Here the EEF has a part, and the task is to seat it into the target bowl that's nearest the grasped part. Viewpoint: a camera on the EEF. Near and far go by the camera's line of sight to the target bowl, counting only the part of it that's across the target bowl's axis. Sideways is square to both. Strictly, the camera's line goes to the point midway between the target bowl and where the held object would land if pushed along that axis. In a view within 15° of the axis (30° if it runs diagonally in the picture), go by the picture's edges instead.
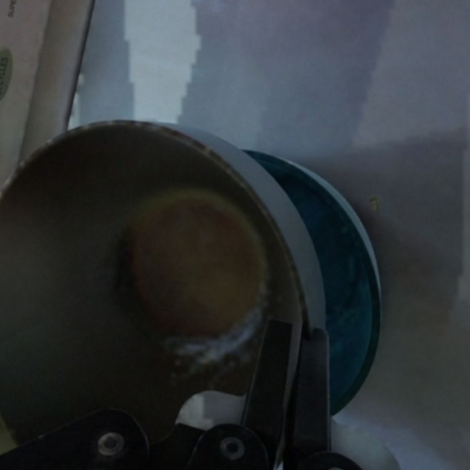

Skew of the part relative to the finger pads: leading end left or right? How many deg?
right, 8 degrees
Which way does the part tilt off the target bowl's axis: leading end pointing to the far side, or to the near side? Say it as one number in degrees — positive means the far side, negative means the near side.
+8
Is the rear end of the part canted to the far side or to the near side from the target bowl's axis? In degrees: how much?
near side, 8 degrees
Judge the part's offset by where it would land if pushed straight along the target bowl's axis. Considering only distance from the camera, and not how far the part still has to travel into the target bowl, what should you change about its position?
Move it closer to the camera
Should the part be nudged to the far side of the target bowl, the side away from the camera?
No
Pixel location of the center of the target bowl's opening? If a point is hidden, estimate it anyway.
(234, 286)
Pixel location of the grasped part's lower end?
(196, 263)
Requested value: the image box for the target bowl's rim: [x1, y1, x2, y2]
[135, 156, 370, 425]
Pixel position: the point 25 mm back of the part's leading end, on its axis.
(169, 280)
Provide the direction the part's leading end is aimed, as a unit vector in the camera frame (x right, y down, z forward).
[0.35, 0.06, 0.93]
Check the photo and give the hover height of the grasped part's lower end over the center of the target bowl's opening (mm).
6.4 mm
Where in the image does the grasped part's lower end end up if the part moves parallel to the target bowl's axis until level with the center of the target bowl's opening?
(204, 259)
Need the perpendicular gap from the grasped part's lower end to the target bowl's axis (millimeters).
18.1 mm
